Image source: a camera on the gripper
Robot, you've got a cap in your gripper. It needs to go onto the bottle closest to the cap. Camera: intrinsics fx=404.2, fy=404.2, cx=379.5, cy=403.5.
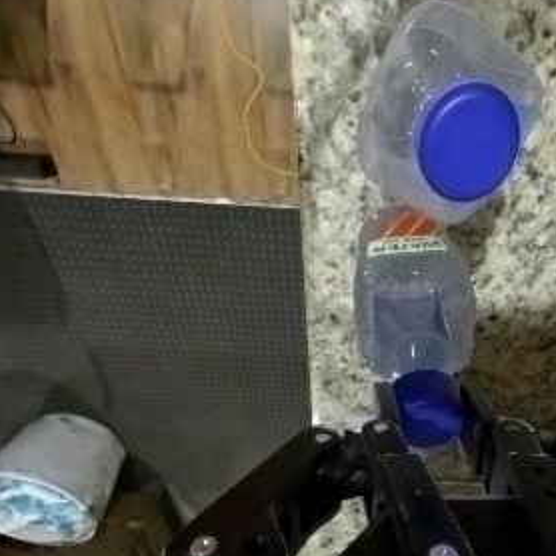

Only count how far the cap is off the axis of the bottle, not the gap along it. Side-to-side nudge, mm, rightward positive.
2.1 mm
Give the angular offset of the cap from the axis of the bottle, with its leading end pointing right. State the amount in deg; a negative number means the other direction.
-1
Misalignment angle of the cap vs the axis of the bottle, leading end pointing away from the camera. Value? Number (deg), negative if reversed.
-4
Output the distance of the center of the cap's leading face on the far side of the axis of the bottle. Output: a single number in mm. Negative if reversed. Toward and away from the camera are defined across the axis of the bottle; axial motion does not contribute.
0.0
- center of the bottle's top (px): (424, 379)
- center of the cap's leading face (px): (422, 396)
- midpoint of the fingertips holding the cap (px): (422, 403)
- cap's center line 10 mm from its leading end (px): (425, 413)
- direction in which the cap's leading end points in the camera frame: [-0.04, -0.69, 0.72]
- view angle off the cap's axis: 44°
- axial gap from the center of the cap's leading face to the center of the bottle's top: 11.8 mm
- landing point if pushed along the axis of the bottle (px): (420, 380)
